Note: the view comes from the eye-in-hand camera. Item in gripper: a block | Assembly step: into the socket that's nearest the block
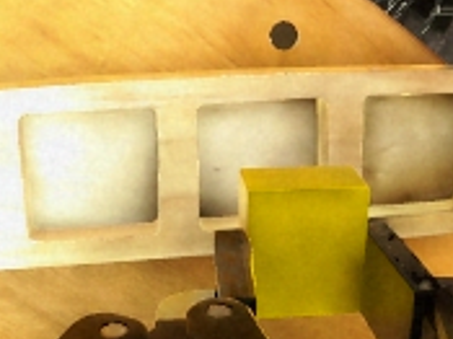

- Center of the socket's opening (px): x=263, y=164
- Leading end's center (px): x=294, y=228
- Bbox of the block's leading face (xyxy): [238, 164, 352, 289]
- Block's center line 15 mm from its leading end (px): x=306, y=252
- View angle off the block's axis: 24.6 degrees
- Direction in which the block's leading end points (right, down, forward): [-0.04, -0.32, 0.95]
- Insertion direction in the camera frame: [-0.12, -0.25, 0.96]
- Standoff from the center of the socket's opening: 36.1 mm
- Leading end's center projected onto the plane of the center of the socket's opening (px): x=262, y=191
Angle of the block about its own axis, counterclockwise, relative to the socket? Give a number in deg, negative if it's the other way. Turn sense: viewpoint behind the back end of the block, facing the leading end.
-0.9
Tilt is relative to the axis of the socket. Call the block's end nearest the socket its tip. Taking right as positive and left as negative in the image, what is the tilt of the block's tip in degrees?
4.4°
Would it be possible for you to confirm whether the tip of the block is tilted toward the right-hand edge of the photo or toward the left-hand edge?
It is tilted toward the right-hand edge.
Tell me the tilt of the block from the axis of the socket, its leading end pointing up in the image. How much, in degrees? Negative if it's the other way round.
+4.2
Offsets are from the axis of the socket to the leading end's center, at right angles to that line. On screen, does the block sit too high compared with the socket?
No
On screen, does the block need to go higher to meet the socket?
Yes
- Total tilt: 6.1 degrees
